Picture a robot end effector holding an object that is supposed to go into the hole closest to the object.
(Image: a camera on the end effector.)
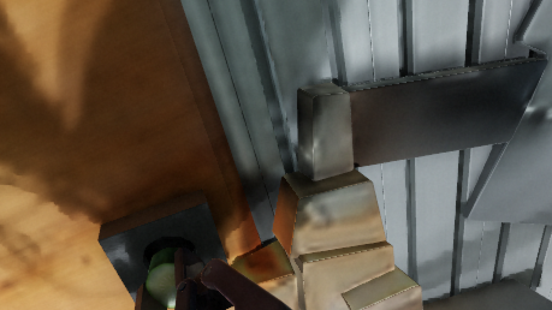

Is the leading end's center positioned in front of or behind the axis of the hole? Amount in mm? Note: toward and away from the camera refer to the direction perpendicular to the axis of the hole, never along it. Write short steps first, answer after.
Leading end at (174, 269), hole at (170, 258)
Gap along the axis ≈ 6.7 mm
Pushed straight in, it lands at (173, 263)
Its miss has a component of 5.4 px away from the viewer
Scale that way ≈ 1.05 px/mm
Offset = 5.4 / 1.05 = 5.1 mm
=> Behind, 5.1 mm

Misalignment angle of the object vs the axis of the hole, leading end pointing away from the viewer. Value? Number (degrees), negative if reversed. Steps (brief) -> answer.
Leading end at (174, 269)
10 mm back along its center line: (173, 277)
If it were straight, that would be at (175, 279)
The difference has a component of 2.0 px toward the viewer
At about 1.08 px/mm, that's 2.0 / 1.08 = 1.9 mm
Its rear end leans asin(1.9 / 10) = 11° that way, so its leading end points away from the viewer
=> +11

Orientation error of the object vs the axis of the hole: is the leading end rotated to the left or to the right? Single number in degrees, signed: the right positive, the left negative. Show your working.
Leading end at (174, 269)
10 mm back along its center line: (173, 277)
If it were straight, that would be at (175, 279)
The difference has a component of 2.1 px to the left
At about 1.44 px/mm, that's 2.1 / 1.44 = 1.5 mm
Its rear end leans asin(1.5 / 10) = 9° that way, so its leading end points to the right
=> +9
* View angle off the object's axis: 33°
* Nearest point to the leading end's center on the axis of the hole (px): (171, 264)
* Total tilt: 13°
